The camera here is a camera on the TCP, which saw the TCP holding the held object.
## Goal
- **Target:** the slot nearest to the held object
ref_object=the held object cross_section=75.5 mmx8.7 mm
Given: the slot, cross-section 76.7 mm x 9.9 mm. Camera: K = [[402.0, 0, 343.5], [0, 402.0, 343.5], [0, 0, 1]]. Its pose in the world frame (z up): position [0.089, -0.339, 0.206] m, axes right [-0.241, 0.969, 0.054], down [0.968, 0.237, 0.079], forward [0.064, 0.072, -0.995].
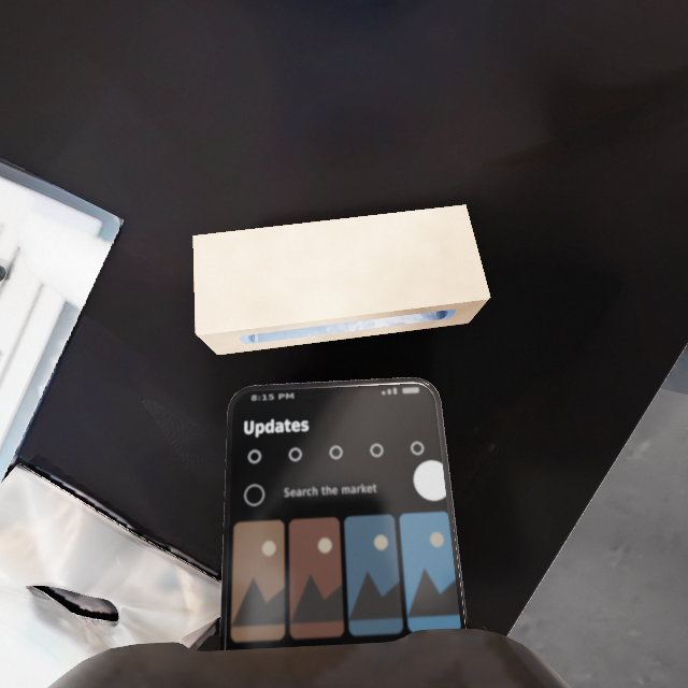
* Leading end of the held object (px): (333, 382)
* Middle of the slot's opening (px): (349, 326)
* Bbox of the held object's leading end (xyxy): [239, 375, 426, 388]
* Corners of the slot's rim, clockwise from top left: (246, 335), (450, 309), (443, 319), (251, 343)
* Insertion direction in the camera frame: [-0.13, -0.94, 0.30]
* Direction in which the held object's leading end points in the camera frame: [-0.05, -0.96, 0.29]
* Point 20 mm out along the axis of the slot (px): (356, 377)
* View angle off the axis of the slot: 70°
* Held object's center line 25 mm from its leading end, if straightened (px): (342, 452)
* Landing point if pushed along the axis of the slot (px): (326, 328)
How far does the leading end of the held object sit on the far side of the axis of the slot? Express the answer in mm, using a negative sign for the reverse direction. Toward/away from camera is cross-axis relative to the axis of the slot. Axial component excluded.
-2.0
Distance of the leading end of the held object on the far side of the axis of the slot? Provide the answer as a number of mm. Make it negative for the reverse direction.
-2.0
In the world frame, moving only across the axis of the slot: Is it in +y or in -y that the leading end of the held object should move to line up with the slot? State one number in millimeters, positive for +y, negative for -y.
8.3
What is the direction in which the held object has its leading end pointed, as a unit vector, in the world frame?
[-0.90, -0.25, -0.36]
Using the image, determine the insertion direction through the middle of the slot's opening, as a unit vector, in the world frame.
[-0.86, -0.33, -0.38]
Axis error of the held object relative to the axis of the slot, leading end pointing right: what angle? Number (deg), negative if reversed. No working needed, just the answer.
5
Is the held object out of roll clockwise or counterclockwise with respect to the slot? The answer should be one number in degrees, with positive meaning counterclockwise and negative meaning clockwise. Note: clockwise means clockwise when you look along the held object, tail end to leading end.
1
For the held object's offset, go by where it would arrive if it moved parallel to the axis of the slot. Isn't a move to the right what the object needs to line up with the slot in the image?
Yes
